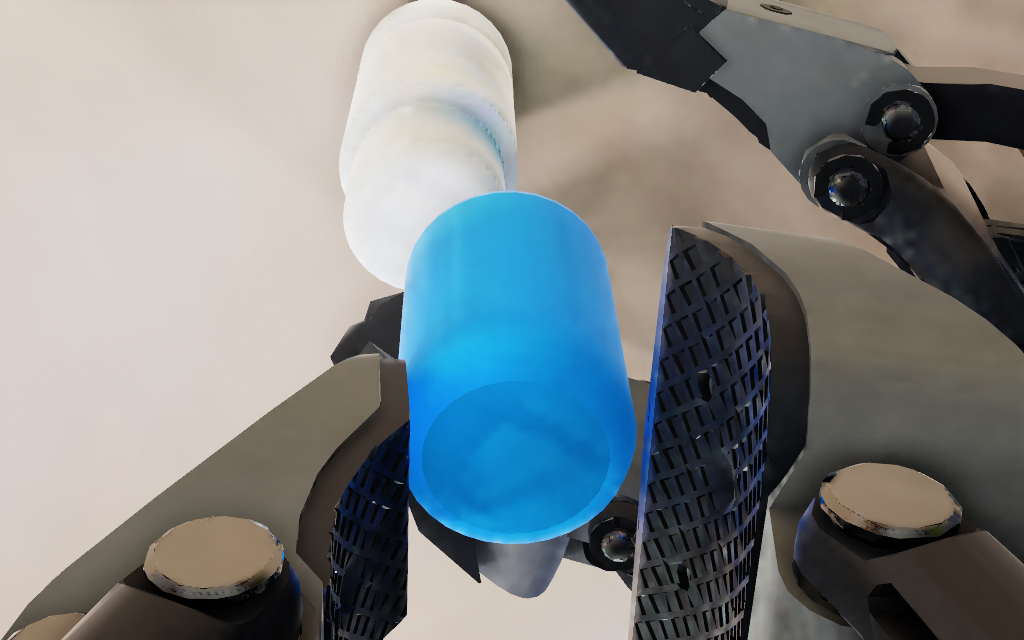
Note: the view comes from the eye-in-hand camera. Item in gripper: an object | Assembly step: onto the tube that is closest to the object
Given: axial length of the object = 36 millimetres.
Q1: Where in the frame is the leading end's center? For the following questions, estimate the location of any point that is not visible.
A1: [507, 282]
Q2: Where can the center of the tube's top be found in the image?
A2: [425, 224]
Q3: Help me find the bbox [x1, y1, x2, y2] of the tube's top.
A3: [342, 148, 507, 296]
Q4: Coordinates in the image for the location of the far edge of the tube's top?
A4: [425, 296]
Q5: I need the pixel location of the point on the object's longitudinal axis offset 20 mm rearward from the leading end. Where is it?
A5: [511, 371]
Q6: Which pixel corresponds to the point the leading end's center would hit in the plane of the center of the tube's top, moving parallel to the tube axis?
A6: [504, 222]
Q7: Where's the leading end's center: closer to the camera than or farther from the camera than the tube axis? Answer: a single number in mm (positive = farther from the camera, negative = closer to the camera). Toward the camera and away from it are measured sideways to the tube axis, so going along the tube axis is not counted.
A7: -0.6
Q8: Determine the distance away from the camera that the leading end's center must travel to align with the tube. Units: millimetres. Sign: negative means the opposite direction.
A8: 0.6
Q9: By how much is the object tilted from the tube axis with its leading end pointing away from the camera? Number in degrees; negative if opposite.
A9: 1
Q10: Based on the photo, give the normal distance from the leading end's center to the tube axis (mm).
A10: 10.5
